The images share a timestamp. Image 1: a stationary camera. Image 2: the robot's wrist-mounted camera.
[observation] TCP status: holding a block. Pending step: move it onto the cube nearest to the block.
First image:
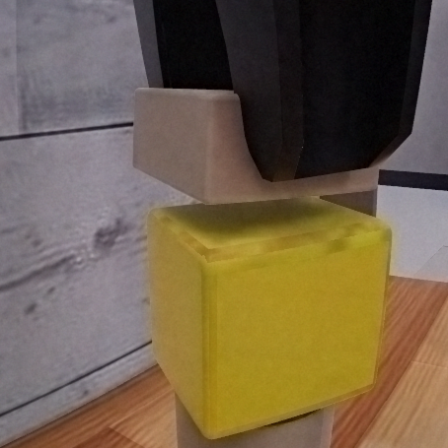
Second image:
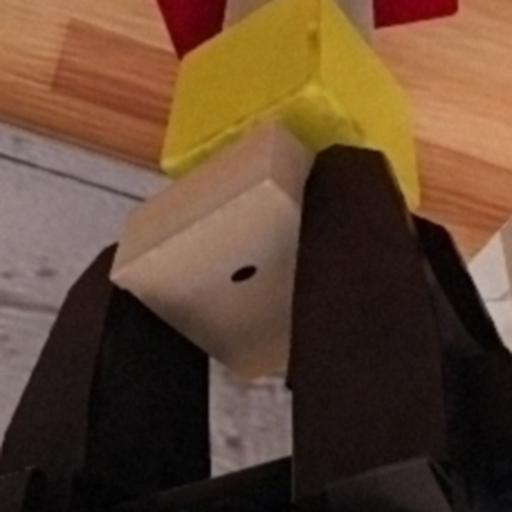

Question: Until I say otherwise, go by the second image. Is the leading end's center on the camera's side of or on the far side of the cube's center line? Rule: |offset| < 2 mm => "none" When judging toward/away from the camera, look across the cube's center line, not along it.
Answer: far side
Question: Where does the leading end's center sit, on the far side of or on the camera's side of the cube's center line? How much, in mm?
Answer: far side, 3.1 mm
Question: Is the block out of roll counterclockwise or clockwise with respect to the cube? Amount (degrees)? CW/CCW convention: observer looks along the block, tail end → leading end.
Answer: counterclockwise, 5°
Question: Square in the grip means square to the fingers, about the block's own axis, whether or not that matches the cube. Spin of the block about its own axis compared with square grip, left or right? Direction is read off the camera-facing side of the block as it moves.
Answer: left
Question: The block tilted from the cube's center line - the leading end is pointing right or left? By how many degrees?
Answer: right, 2°
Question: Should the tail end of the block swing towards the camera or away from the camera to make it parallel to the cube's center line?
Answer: away
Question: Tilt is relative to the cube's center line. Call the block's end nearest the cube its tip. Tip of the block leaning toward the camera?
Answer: No
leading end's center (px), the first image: [248, 180]
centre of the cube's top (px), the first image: [263, 213]
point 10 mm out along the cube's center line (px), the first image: [263, 148]
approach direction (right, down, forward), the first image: [0.02, 1.00, 0.08]
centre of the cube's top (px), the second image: [289, 191]
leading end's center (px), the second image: [263, 225]
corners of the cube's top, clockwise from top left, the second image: [156, 168], [313, 84], [421, 214], [270, 277]
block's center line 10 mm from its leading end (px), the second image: [257, 274]
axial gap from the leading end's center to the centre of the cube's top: 4.4 mm
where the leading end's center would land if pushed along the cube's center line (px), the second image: [264, 205]
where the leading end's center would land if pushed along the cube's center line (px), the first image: [248, 206]
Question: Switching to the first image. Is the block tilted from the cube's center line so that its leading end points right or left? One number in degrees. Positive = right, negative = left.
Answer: -3
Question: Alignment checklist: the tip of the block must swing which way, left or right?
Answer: right
